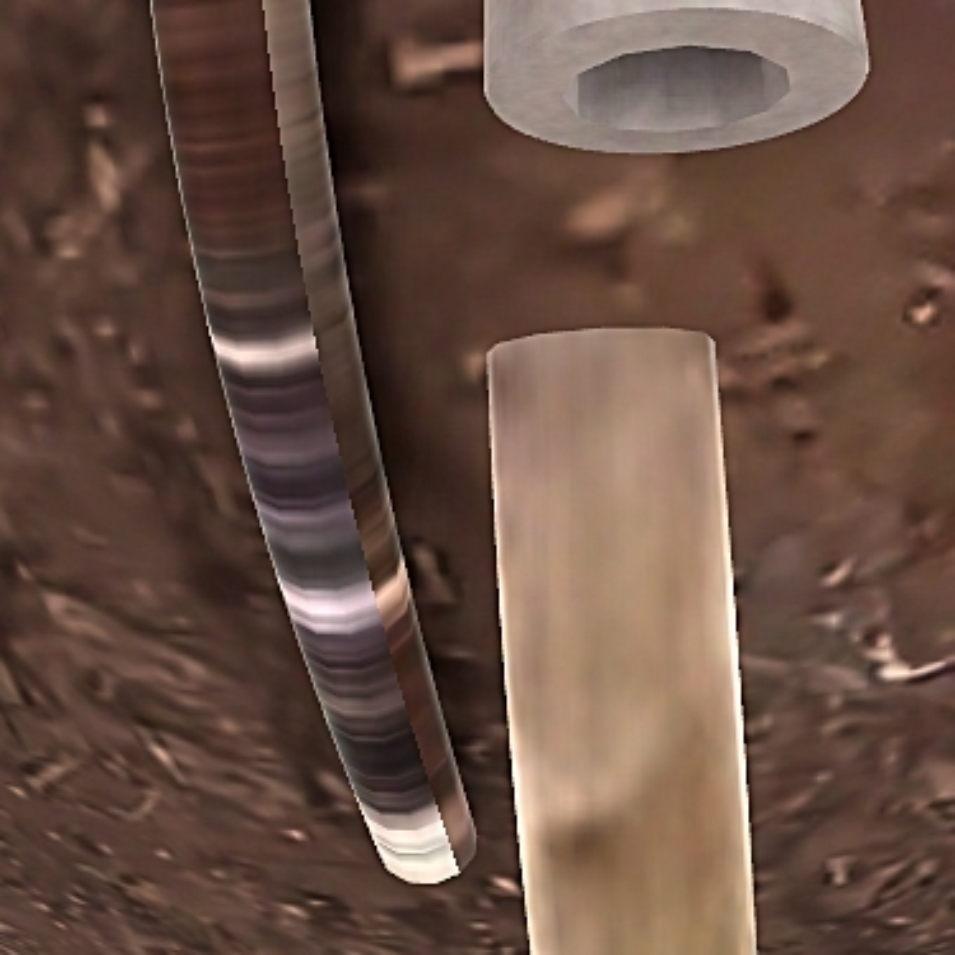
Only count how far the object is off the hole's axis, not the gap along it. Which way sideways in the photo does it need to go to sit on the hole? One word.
right
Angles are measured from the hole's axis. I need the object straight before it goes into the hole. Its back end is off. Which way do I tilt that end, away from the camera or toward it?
Away from the camera.
